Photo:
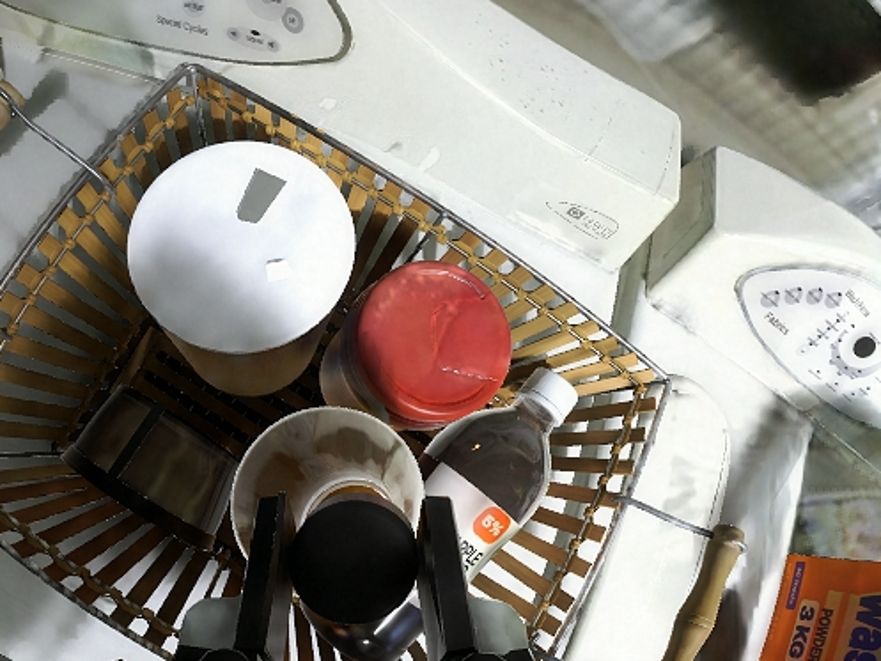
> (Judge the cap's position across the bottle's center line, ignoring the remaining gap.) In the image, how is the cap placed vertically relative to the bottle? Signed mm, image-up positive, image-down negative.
-4.7 mm

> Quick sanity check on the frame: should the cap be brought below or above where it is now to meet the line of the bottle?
Above

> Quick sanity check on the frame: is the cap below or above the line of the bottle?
Below

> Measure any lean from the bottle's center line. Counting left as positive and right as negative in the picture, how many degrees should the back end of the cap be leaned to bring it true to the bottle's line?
-13°
